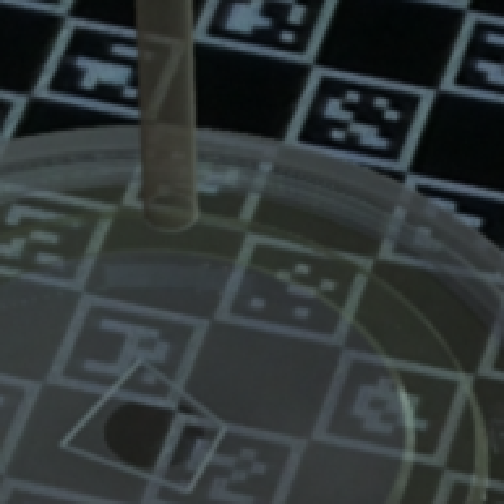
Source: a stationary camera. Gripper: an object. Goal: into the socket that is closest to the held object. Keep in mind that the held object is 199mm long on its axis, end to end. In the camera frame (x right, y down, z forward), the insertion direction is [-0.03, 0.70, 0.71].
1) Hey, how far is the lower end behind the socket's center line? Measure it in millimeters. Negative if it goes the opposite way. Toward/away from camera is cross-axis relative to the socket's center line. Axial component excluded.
0.7
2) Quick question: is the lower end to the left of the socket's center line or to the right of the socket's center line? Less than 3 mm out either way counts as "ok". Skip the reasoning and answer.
ok
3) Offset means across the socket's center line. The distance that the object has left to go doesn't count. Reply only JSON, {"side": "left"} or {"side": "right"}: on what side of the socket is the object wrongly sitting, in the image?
{"side": "right"}
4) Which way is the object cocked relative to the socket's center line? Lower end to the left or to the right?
Right
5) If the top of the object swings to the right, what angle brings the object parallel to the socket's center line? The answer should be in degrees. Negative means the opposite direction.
4
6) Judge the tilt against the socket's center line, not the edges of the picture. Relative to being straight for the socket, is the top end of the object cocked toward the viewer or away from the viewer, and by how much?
Toward the viewer, 2°
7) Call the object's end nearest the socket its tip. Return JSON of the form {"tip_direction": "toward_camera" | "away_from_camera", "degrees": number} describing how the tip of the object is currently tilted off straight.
{"tip_direction": "away_from_camera", "degrees": 2}
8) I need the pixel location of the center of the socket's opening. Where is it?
(142, 423)
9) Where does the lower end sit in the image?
(170, 213)
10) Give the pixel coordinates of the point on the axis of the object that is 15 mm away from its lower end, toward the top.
(167, 111)
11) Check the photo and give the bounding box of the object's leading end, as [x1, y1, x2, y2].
[142, 193, 198, 233]
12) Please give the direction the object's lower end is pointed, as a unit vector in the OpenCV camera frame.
[0.04, 0.68, 0.73]
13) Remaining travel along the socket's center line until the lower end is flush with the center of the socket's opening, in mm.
31.6 mm
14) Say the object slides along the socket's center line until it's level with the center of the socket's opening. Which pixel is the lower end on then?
(158, 419)
